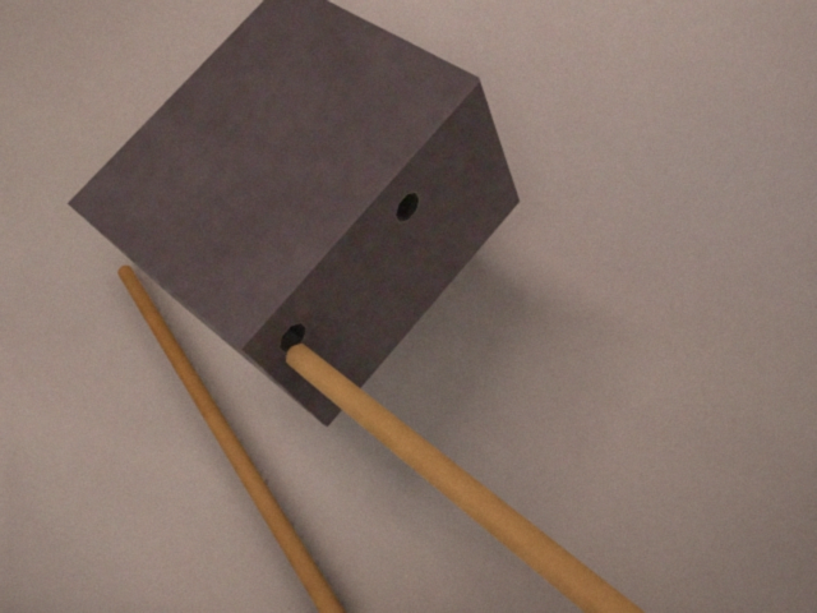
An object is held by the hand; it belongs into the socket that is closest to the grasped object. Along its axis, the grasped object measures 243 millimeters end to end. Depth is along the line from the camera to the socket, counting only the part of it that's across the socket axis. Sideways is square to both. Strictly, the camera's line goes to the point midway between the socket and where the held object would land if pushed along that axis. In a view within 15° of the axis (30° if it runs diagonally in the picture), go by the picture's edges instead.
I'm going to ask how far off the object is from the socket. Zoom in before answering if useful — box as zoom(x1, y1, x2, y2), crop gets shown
zoom(230, 250, 410, 430)
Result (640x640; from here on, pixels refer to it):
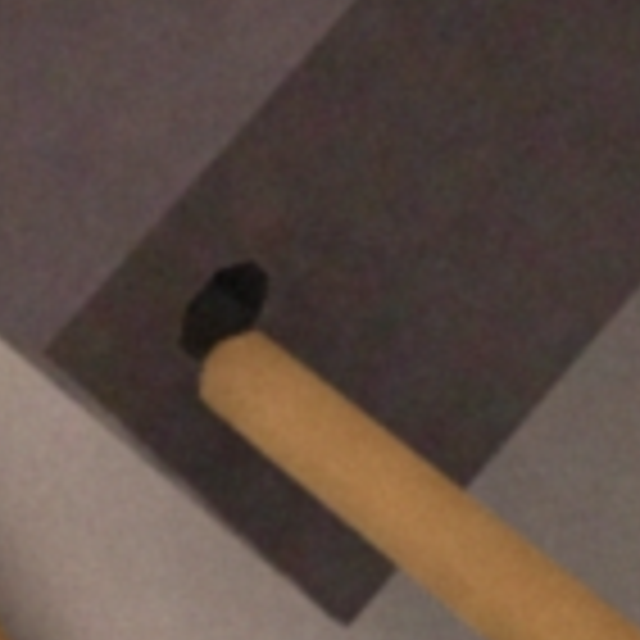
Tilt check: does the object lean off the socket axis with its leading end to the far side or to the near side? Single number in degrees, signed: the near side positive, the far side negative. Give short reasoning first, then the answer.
If it were straight, the object would be seen about 57° from end-on
It's seen about 58° from end-on
Its tail end leans 58 - 57 = 1° to the far side, so its leading end points to the near side
Answer: +1
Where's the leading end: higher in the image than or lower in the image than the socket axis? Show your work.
Leading end at [222, 359], socket at [224, 310]
Gap along the axis ≈ 1.4 mm
Pushed straight in, it lands at [204, 345]
Its miss has a component of 39.1 px toward the bottom of the picture
Scale that way ≈ 19.42 px/mm
Offset = 39.1 / 19.42 = 2.0 mm
Answer: Lower
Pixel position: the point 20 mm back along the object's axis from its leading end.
[493, 579]
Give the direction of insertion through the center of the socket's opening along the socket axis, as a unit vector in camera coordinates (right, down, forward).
[-0.71, -0.50, 0.49]
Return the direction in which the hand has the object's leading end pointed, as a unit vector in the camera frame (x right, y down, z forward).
[-0.72, -0.51, 0.47]
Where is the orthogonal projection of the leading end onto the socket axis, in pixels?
[242, 325]
